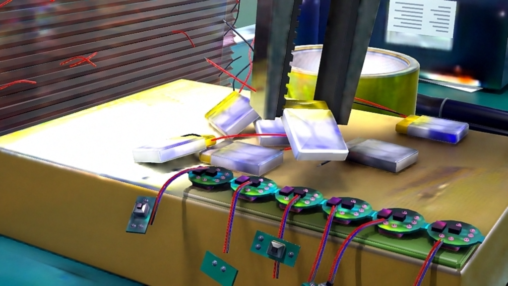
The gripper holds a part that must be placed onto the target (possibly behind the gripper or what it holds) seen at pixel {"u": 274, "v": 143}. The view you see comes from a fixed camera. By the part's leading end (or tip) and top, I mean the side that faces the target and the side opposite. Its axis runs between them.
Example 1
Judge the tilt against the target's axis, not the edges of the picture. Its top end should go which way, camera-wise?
Away from the camera.
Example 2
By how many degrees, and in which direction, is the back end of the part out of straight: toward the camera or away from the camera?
24°, toward the camera
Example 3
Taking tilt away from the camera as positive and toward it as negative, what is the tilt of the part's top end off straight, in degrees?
-24°
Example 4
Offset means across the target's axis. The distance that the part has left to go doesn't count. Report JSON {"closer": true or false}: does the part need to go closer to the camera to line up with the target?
{"closer": false}
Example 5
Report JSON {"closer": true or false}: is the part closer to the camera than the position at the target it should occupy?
{"closer": true}
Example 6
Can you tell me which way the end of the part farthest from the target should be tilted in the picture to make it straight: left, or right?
Left
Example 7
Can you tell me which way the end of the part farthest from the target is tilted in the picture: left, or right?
Right
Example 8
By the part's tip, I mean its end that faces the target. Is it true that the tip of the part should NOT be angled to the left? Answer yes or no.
yes
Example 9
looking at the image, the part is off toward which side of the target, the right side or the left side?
the left side
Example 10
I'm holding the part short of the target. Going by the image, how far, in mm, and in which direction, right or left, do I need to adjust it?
4.0 mm, right
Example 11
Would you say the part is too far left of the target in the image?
Yes
